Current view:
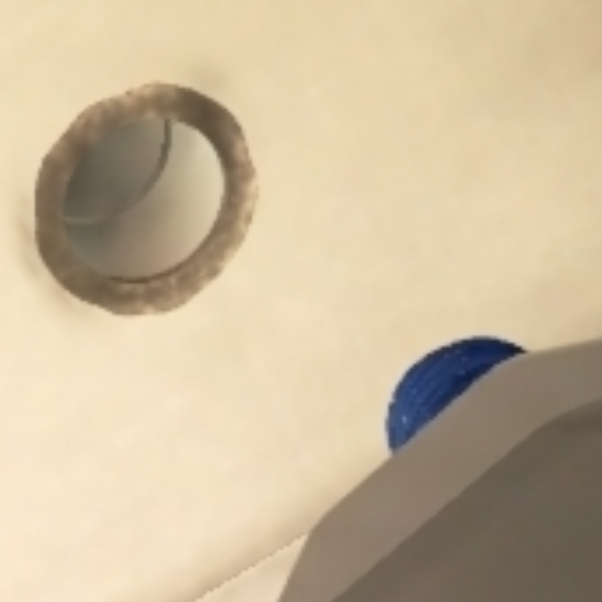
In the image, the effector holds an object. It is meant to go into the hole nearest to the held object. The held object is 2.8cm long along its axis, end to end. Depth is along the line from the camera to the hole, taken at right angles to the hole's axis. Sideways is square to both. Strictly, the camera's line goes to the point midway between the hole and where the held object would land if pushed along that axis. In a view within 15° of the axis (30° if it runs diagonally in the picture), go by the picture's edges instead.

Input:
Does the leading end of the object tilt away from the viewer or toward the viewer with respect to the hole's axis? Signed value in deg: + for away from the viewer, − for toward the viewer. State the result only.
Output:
17.4

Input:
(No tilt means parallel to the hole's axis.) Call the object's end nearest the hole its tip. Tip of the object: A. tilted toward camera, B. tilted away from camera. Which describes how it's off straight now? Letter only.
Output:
B

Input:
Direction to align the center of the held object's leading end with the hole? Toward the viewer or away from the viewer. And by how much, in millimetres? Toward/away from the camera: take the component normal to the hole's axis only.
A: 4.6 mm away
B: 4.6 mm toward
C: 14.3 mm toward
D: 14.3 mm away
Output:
B

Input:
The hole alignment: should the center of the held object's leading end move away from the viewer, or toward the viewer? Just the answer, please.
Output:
Toward

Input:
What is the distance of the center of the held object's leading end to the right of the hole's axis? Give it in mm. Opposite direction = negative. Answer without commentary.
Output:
3.8

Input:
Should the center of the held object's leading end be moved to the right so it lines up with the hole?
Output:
No

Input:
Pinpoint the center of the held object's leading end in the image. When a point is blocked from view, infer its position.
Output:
[471, 417]

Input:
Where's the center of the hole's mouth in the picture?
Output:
[146, 202]

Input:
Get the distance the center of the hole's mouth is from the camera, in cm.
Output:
12.8 cm

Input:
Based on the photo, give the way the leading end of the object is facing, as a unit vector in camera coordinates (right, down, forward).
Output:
[-0.12, -0.29, 0.95]

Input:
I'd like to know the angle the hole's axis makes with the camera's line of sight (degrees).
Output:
30.0

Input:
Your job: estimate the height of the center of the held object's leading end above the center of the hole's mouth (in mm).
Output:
26.4

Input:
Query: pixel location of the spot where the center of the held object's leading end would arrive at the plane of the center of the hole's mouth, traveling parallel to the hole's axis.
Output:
[249, 204]
